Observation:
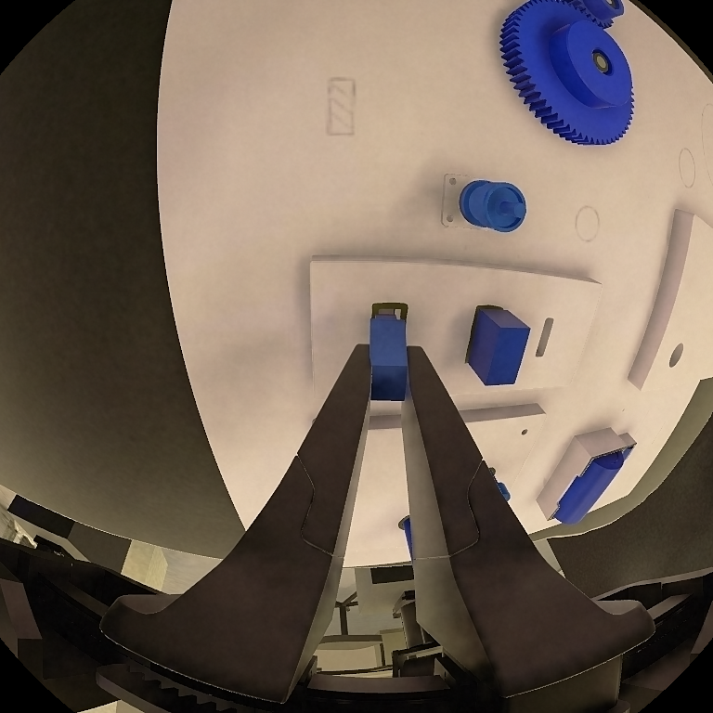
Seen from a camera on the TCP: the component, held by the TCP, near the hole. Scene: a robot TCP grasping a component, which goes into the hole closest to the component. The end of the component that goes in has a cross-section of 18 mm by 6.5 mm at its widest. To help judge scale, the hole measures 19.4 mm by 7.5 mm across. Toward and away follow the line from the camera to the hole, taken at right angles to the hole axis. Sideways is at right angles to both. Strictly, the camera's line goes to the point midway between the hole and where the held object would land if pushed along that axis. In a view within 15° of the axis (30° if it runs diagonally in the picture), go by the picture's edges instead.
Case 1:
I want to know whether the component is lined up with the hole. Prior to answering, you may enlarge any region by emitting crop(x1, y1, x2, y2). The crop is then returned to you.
crop(300, 250, 470, 420)
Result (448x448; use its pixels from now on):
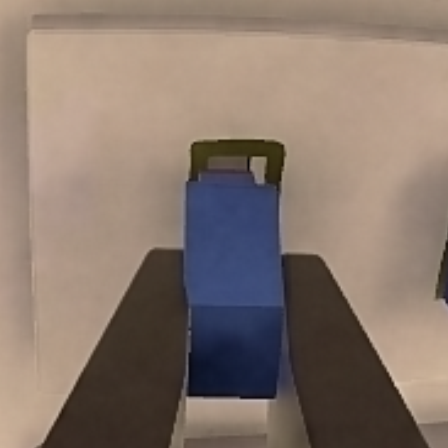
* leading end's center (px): [224, 241]
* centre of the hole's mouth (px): [232, 228]
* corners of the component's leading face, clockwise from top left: [198, 168], [254, 169], [248, 309], [197, 308]
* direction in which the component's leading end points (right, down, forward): [0.05, -0.42, 0.90]
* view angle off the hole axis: 28°
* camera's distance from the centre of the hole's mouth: 10.3 cm
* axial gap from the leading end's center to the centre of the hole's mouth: 4 mm
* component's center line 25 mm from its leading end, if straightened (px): [271, 361]
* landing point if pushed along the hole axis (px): [218, 225]
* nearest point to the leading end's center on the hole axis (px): [239, 244]
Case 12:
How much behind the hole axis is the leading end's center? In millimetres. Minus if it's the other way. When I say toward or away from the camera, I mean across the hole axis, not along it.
-1
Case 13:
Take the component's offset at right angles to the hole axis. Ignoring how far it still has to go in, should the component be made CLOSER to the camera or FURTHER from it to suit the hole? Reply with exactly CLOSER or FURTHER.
FURTHER
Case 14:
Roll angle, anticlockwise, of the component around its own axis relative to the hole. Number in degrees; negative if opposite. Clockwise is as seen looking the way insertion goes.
3
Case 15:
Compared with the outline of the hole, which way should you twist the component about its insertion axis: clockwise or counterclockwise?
Twist it clockwise.
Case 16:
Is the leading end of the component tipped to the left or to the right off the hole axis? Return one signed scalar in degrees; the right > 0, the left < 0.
6
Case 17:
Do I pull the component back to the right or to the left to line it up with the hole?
right
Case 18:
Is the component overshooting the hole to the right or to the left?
left
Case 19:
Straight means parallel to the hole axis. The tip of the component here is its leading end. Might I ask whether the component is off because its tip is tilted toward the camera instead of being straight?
No
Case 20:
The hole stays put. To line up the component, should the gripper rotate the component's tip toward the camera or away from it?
Rotate the tip 7° toward the camera.
